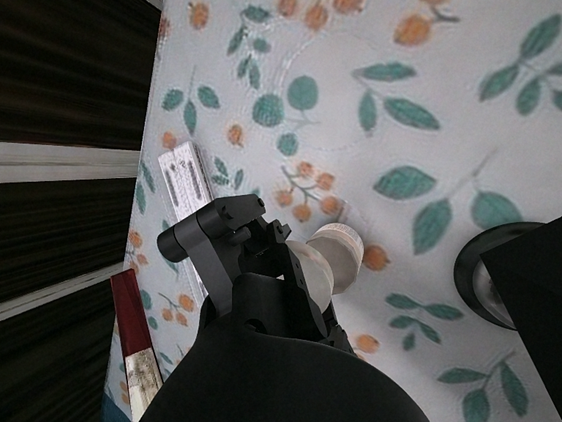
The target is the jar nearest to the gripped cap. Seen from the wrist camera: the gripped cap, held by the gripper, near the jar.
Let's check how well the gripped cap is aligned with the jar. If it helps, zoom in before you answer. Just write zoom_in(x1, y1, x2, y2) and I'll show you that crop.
zoom_in(200, 160, 390, 350)
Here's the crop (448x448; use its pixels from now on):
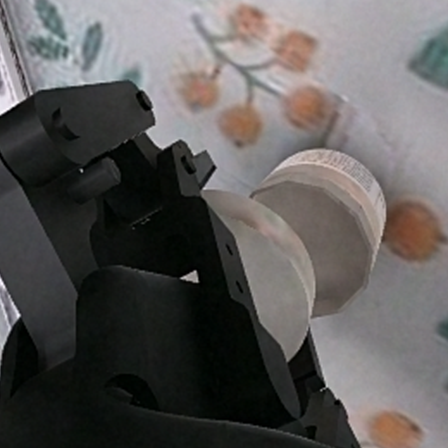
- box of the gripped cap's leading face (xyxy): [134, 188, 315, 351]
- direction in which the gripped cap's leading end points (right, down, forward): [0.30, -0.32, 0.90]
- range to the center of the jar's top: 19.1 cm
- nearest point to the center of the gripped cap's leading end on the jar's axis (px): (271, 293)
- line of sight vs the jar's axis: 26.6°
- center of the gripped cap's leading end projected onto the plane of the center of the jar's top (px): (252, 235)
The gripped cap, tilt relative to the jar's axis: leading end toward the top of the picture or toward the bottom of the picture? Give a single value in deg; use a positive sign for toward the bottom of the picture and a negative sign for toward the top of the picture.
-8.2
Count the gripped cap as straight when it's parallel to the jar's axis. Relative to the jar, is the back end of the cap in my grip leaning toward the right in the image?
Yes
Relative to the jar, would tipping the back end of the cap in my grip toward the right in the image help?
No
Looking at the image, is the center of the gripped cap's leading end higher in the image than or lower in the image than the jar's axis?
higher
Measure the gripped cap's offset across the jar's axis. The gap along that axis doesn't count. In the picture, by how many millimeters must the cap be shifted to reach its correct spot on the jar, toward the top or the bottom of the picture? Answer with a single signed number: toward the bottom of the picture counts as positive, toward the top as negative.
+3 mm
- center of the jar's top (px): (297, 250)
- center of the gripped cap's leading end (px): (220, 274)
